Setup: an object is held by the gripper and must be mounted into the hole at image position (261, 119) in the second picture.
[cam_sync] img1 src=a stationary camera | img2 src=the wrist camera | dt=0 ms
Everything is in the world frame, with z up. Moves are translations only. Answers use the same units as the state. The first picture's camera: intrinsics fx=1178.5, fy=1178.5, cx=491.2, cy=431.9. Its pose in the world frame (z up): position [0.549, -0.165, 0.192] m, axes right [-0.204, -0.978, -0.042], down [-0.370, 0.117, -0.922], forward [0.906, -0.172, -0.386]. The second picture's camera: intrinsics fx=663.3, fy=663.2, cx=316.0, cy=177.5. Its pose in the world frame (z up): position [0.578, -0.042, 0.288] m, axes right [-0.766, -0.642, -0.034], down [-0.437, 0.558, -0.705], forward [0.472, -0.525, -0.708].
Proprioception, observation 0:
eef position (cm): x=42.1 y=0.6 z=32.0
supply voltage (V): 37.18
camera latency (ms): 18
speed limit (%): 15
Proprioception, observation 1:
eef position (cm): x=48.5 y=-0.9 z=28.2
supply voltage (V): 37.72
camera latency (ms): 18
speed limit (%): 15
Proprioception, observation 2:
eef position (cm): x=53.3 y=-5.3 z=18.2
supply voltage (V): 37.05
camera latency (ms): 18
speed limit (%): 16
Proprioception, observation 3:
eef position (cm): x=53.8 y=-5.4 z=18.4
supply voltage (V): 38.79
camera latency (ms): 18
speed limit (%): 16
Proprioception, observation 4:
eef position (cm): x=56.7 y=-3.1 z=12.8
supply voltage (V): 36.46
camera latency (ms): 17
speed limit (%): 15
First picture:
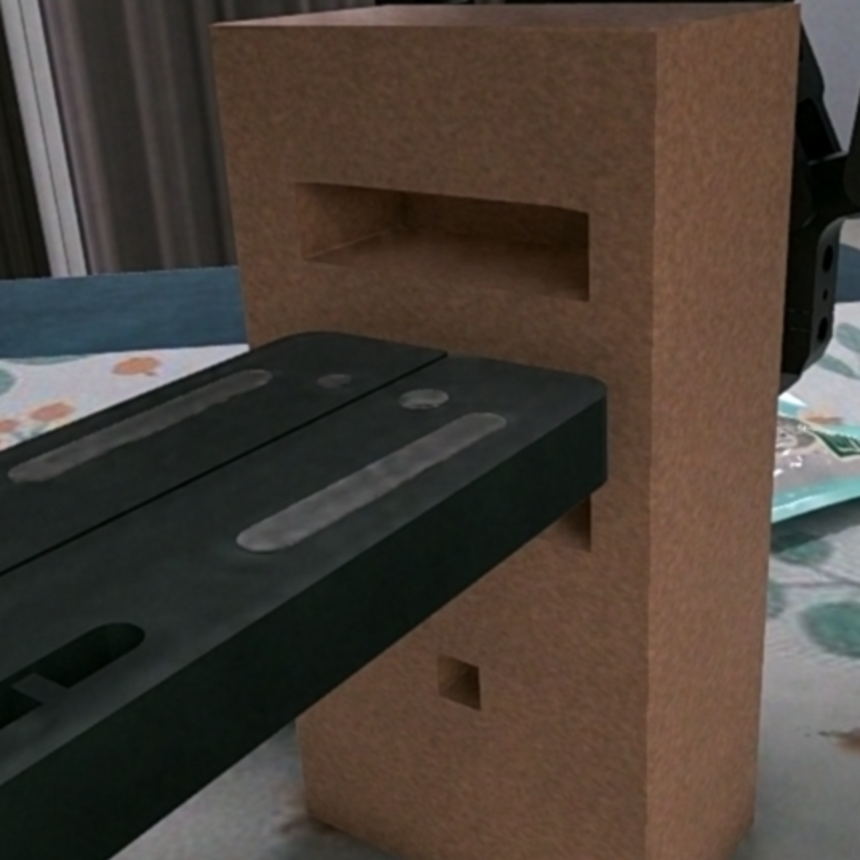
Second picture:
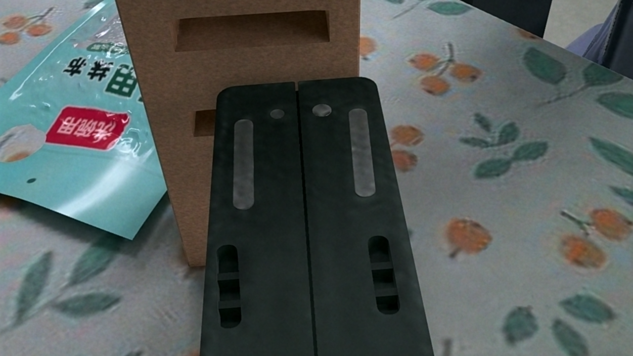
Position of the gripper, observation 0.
x=42.1 y=0.6 z=32.0

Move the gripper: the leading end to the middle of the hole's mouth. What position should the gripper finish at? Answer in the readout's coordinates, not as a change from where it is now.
x=59.1 y=-3.2 z=10.3

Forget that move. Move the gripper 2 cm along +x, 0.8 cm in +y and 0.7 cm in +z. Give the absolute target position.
x=58.7 y=-2.3 z=13.5
